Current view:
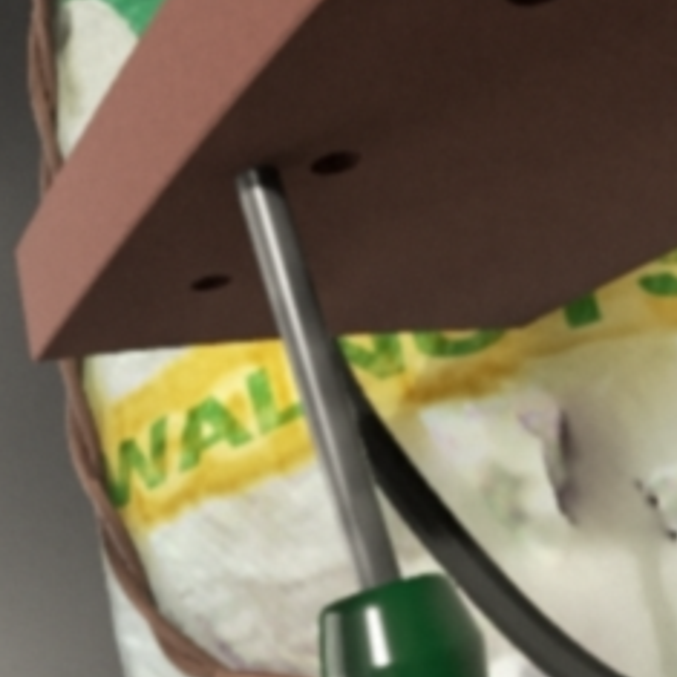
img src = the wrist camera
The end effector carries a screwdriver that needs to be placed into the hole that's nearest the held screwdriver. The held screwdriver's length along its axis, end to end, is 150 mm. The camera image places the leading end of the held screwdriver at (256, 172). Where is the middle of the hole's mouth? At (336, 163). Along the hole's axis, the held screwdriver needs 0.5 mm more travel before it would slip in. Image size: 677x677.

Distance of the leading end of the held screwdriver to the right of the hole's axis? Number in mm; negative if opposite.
-9

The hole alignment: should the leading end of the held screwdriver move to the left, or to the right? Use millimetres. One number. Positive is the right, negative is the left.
9
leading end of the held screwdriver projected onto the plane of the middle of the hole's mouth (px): (255, 168)

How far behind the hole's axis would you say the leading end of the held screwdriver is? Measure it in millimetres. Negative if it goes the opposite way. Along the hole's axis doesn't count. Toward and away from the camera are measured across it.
-3

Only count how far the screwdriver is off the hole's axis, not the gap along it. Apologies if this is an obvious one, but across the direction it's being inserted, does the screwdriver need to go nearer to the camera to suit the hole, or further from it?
further

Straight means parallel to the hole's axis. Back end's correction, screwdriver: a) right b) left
b
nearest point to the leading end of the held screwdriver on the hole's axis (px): (336, 167)
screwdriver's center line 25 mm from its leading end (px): (317, 375)

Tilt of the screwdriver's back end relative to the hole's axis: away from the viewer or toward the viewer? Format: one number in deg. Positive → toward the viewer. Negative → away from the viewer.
1
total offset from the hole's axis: 10 mm
